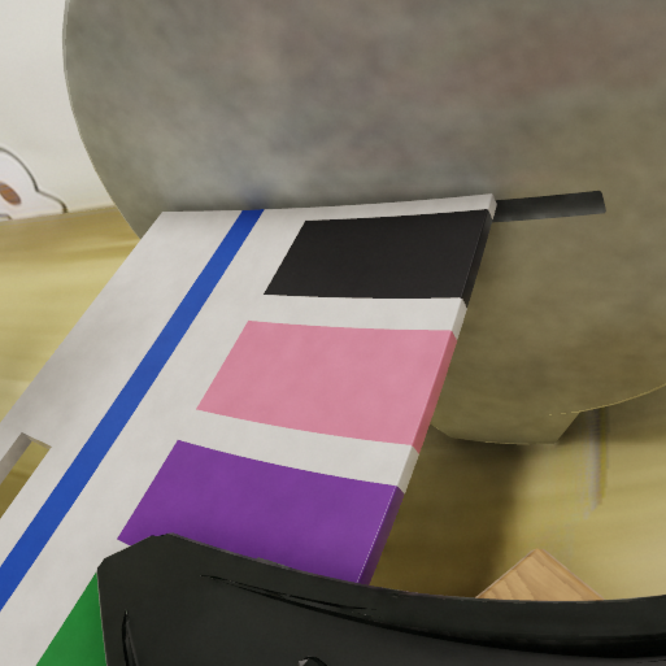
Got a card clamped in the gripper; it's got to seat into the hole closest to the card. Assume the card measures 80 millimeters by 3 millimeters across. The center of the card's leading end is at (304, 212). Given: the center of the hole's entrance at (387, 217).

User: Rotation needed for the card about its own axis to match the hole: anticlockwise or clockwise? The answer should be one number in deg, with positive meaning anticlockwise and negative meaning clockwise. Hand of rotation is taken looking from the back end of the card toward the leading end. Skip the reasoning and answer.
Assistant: -1.1

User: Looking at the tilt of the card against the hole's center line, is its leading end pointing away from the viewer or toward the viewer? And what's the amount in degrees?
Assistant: Toward, 0.2°

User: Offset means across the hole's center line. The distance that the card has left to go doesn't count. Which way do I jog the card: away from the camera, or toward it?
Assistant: toward

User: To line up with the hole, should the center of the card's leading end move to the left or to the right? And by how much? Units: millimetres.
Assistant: Right, 14.8 mm

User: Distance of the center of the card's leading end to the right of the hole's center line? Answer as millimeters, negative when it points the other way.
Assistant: -14.8

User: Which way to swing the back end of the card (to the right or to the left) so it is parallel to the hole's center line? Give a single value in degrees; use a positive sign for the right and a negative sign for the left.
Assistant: -0.9

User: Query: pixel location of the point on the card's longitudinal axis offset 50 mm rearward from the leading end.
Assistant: (181, 420)

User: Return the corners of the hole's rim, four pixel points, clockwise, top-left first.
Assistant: (217, 210), (601, 190), (606, 213), (228, 228)

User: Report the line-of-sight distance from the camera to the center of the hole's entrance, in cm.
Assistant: 13.1 cm

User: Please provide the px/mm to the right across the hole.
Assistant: 5.2

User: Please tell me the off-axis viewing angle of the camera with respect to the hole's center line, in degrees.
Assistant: 50.1°

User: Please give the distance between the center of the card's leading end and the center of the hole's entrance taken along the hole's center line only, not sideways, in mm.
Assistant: 1.0 mm

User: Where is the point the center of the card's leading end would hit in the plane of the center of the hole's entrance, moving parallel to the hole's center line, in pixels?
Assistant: (306, 208)

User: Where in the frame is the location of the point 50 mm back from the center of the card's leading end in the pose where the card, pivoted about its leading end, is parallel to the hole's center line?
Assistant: (177, 418)

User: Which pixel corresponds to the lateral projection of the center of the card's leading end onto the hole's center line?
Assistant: (385, 221)
